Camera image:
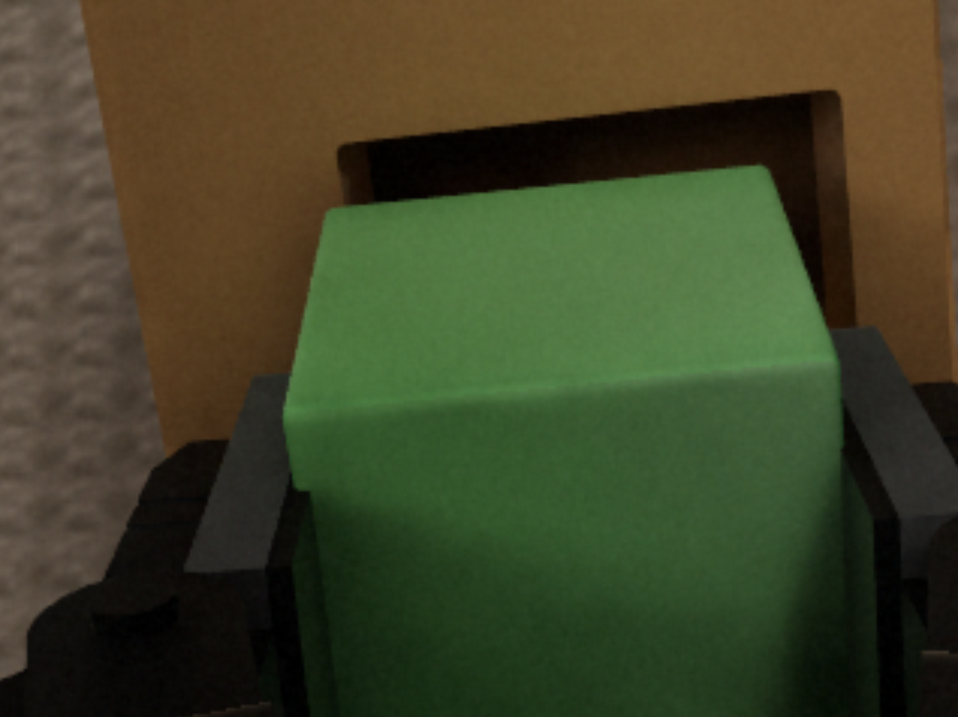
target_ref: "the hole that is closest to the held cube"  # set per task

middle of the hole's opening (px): x=612, y=349
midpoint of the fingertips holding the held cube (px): x=576, y=498
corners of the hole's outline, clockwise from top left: x=334, y=144, x=840, y=88, x=872, y=540, x=402, y=589
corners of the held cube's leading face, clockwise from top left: x=323, y=205, x=768, y=160, x=793, y=548, x=380, y=588
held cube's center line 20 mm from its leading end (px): x=576, y=504
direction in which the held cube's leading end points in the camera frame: [-0.01, -0.35, 0.94]
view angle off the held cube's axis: 26.7°
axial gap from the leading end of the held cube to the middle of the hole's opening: 1.4 mm
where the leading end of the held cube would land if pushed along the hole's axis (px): x=566, y=376
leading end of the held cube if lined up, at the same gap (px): x=613, y=355
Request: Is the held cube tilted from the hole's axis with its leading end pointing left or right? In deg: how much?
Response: 0.6° left
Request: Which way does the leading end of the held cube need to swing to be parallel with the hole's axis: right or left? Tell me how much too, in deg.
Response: 0.6° right
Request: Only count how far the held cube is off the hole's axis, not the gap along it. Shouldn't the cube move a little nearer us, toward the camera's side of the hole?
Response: Yes
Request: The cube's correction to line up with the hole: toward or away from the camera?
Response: Toward
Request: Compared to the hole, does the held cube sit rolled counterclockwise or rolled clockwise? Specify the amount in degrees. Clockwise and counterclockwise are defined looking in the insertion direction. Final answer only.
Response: 0.8° clockwise
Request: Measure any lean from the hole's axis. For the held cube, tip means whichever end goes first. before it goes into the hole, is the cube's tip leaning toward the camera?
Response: yes
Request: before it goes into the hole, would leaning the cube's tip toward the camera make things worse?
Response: yes
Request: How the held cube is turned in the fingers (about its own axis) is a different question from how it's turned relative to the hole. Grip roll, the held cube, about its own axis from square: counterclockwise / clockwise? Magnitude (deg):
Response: 1.4° counterclockwise
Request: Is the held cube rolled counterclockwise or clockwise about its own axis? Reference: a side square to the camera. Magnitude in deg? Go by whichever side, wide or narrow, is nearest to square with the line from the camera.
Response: 1.5° counterclockwise
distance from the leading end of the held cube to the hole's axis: 4.6 mm
